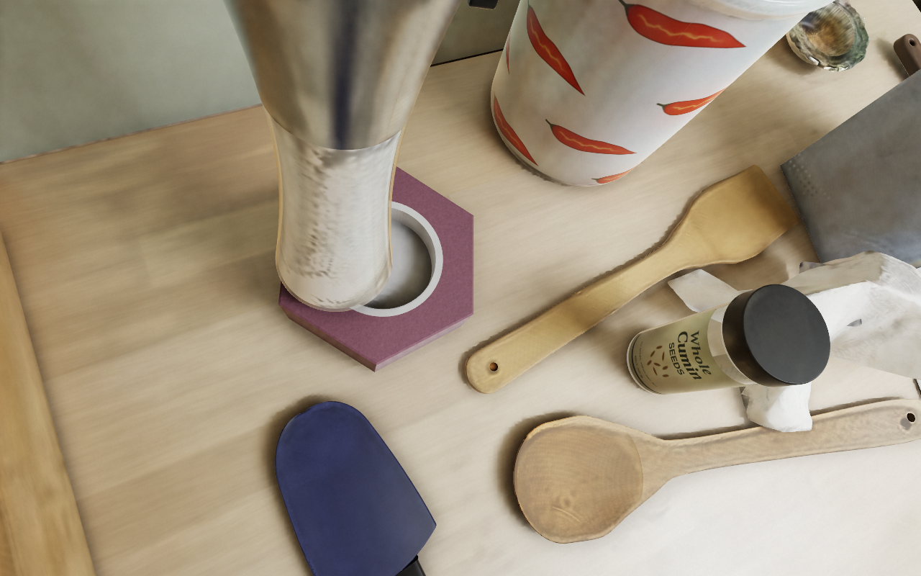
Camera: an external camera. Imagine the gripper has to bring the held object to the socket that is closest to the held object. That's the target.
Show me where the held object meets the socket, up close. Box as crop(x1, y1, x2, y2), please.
crop(50, 0, 600, 550)
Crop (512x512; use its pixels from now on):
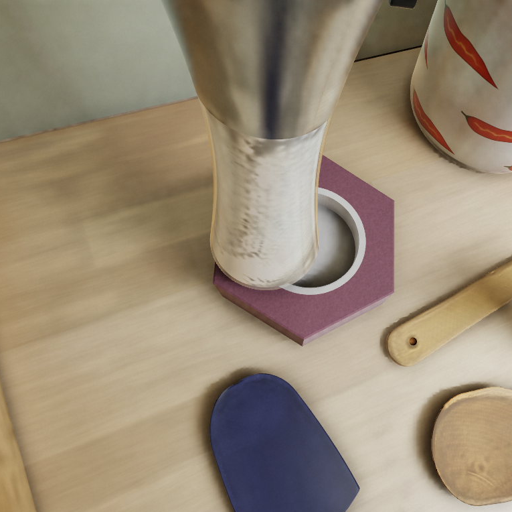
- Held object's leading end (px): (266,240)
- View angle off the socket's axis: 19°
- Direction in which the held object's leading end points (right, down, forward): [-0.24, 0.36, 0.90]
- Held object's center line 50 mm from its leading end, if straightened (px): (261,207)
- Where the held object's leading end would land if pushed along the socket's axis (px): (267,246)

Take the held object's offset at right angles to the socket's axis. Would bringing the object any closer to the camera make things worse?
Yes

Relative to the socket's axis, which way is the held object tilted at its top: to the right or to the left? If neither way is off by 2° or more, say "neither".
Right

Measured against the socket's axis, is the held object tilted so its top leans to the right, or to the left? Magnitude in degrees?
Right, 3°

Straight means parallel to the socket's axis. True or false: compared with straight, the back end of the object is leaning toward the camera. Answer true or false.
false

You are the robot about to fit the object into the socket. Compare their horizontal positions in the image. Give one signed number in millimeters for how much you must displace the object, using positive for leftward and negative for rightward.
-26 mm
